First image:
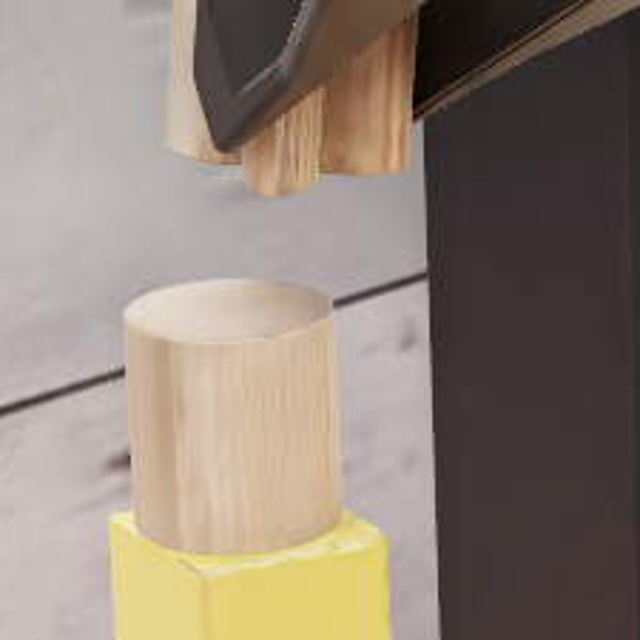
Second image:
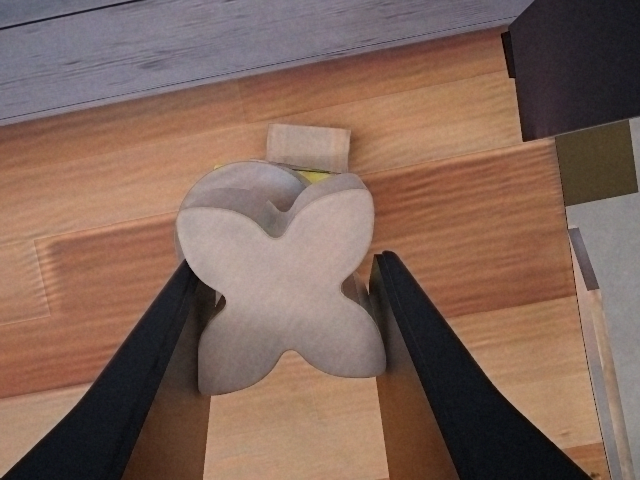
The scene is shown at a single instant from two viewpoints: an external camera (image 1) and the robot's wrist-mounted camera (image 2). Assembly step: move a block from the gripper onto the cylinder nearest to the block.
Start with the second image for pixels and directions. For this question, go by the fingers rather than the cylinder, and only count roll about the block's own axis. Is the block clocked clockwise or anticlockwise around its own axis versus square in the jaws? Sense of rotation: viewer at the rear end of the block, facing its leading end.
Anticlockwise
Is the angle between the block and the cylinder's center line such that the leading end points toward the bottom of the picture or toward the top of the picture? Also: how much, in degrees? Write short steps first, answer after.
Leading end at (289, 256)
20 mm back along its center line: (284, 286)
If it were straight, that would be at (276, 273)
The difference has a component of 13.7 px toward the bottom of the picture
At about 7.69 px/mm, that's 13.7 / 7.69 = 1.8 mm
Its rear end leans asin(1.8 / 20) = 5° that way, so its leading end points toward the top of the picture
Final answer: 5° up
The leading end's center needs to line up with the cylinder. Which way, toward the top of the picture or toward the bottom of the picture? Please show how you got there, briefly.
Leading end at (289, 256), cylinder at (249, 237)
Gap along the axis ≈ 19.3 mm
Pushed straight on, it lands at (299, 245)
Its miss has a component of 8.2 px toward the bottom of the picture
Scale that way ≈ 5.41 px/mm
Offset = 8.2 / 5.41 = 1.5 mm
Final answer: Up
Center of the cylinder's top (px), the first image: (228, 309)
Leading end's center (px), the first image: (286, 159)
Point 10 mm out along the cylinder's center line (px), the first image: (225, 237)
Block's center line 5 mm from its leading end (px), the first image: (288, 124)
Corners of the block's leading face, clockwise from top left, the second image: (200, 189), (359, 171), (375, 321), (222, 339)
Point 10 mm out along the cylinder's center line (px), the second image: (240, 242)
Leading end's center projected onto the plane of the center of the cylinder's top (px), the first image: (292, 298)
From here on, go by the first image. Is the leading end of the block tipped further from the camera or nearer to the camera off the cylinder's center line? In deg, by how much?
3° further
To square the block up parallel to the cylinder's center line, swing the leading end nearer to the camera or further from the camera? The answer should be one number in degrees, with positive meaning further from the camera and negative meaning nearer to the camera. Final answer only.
-3
